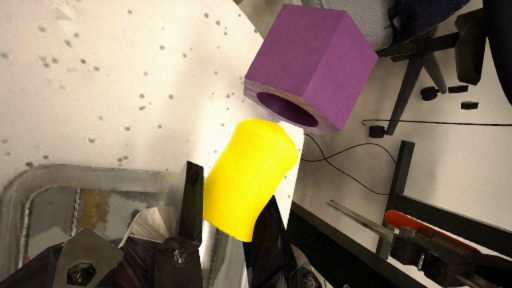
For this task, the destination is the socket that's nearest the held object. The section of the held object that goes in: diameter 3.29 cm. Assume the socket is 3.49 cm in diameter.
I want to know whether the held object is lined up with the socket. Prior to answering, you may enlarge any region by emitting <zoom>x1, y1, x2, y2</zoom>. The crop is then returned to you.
<zoom>130, 0, 390, 260</zoom>
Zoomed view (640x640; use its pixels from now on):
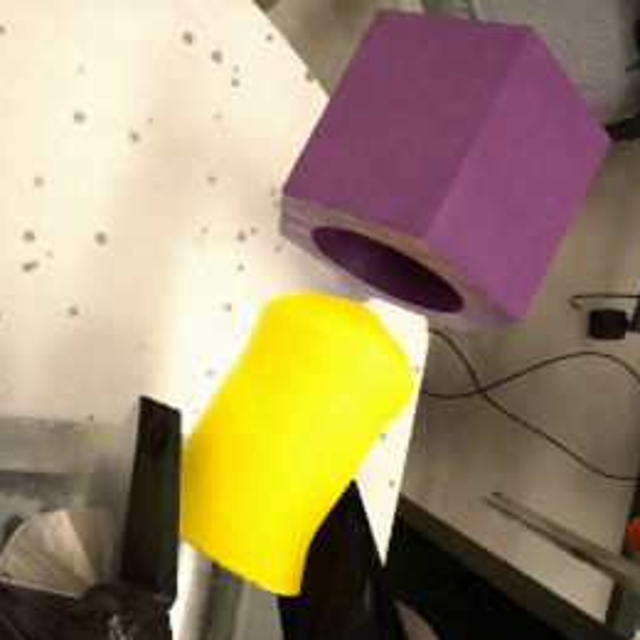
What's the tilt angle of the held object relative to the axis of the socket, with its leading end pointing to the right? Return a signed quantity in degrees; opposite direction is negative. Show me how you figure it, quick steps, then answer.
Leading end at [362, 310]
30 mm back along its center line: [276, 444]
If it were straight, that would be at [289, 450]
The difference has a component of 13.8 px to the left
At about 5.41 px/mm, that's 13.8 / 5.41 = 2.6 mm
Its rear end leans asin(2.6 / 30) = 5° that way, so its leading end points to the right
Final answer: +5
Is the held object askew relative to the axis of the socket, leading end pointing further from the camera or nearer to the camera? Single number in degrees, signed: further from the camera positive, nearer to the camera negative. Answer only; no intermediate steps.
+7
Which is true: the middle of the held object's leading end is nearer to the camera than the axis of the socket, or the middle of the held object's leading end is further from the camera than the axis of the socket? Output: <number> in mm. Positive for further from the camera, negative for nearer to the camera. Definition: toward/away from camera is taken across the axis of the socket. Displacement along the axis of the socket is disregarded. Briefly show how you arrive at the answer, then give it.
Leading end at [362, 310], socket at [385, 272]
Gap along the axis ≈ 10.9 mm
Pushed straight in, it lands at [387, 261]
Its miss has a component of 11.0 px nearer to the camera
Scale that way ≈ 1.34 px/mm
Offset = 11.0 / 1.34 = 8.2 mm
Final answer: -8.2
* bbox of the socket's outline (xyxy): [310, 226, 464, 313]
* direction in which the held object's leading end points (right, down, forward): [0.53, -0.82, 0.19]
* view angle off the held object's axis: 73°
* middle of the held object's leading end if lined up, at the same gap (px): [361, 318]
